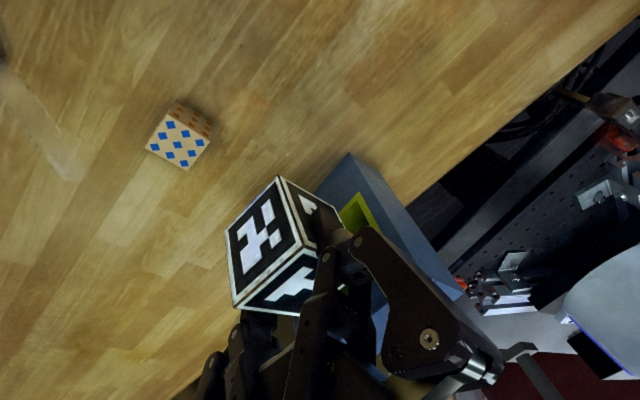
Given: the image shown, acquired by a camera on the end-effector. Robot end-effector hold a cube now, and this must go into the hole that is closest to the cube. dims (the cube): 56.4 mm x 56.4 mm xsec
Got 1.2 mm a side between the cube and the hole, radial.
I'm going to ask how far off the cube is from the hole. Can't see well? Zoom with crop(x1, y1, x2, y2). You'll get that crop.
crop(220, 180, 440, 400)
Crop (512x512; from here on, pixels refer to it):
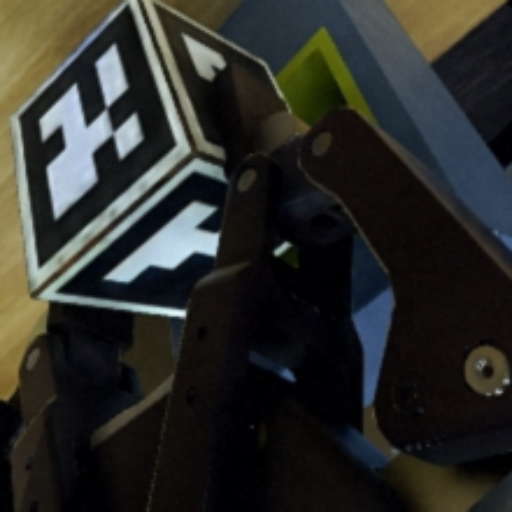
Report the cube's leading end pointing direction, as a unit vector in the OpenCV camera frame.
[0.64, 0.37, 0.67]
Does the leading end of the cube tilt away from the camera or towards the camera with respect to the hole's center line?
away
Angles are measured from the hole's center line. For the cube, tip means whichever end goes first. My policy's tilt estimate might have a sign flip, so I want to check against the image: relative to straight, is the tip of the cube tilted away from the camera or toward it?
The tip is tilted away from the camera.
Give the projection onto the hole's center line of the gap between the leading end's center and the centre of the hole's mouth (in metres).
0.012 m
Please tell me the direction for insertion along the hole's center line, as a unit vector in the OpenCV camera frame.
[0.77, 0.39, 0.51]
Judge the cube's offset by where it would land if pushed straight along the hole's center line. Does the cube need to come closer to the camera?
Yes.
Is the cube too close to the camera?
No.
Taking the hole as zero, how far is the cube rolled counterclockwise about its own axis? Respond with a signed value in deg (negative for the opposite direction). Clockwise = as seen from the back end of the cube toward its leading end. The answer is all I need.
0
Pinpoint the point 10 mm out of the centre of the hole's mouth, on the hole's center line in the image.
(260, 159)
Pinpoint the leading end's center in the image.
(233, 184)
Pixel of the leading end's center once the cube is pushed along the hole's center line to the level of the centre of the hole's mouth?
(262, 195)
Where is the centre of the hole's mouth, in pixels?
(284, 169)
